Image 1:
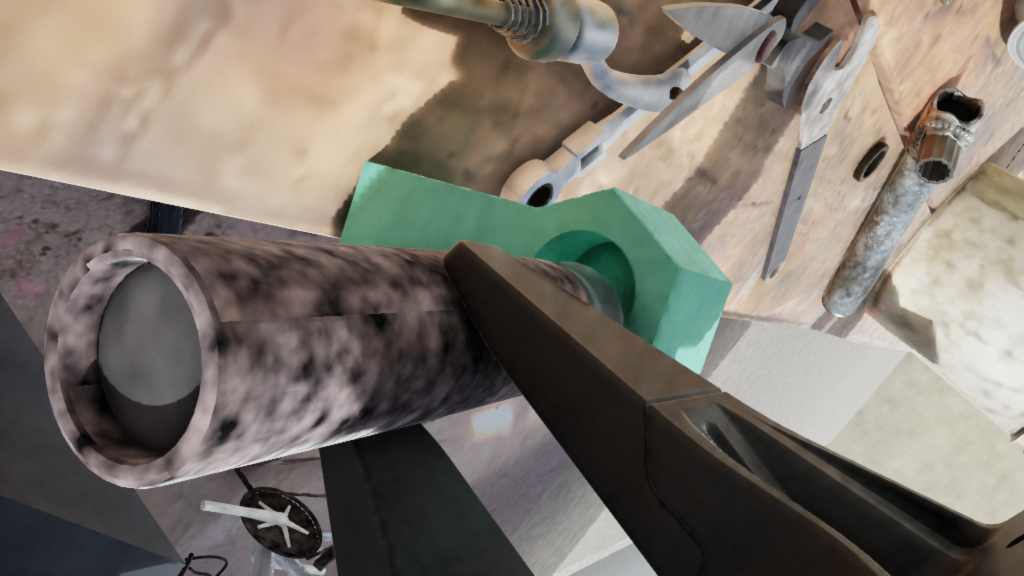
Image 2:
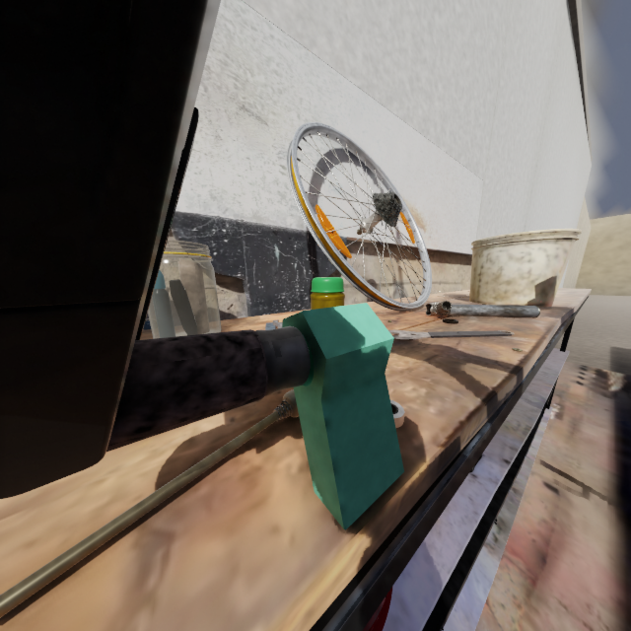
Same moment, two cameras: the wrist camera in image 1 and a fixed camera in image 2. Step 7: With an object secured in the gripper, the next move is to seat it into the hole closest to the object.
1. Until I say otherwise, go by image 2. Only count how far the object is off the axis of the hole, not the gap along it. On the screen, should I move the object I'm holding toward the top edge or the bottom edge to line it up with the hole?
bottom
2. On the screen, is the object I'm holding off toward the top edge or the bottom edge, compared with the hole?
top
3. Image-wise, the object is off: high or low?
High
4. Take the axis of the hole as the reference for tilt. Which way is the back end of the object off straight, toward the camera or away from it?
Toward the camera, by 3.9°.
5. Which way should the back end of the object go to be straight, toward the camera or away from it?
Away from the camera, by 3.9°.
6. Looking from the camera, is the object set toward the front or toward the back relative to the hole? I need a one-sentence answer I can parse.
It is set toward the front.
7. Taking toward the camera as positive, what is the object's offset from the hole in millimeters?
6 mm
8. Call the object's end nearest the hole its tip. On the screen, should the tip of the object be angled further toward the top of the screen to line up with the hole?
Yes
